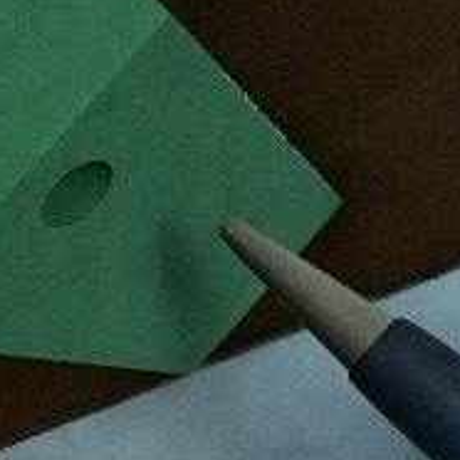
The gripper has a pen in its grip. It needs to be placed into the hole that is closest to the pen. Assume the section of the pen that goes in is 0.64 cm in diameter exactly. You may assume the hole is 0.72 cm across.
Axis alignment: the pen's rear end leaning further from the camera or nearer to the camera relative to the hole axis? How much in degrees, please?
further, 10 deg

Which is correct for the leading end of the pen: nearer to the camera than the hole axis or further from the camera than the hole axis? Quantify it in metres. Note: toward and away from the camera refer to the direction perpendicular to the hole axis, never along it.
further, 0.0030 m

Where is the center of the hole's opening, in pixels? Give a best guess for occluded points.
(77, 194)

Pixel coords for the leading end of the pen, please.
(221, 222)

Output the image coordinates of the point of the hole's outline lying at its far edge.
(95, 207)

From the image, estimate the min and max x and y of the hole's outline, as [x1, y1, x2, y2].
[40, 160, 112, 228]

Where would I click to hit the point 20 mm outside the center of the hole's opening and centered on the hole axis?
(269, 351)

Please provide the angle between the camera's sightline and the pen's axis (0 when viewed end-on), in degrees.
80 deg

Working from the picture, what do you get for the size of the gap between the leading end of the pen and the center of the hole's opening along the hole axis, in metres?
0.0087 m

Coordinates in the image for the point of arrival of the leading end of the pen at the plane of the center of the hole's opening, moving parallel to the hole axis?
(141, 155)

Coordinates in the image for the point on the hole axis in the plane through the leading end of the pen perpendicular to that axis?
(162, 264)

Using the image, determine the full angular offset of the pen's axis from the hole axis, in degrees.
10 deg
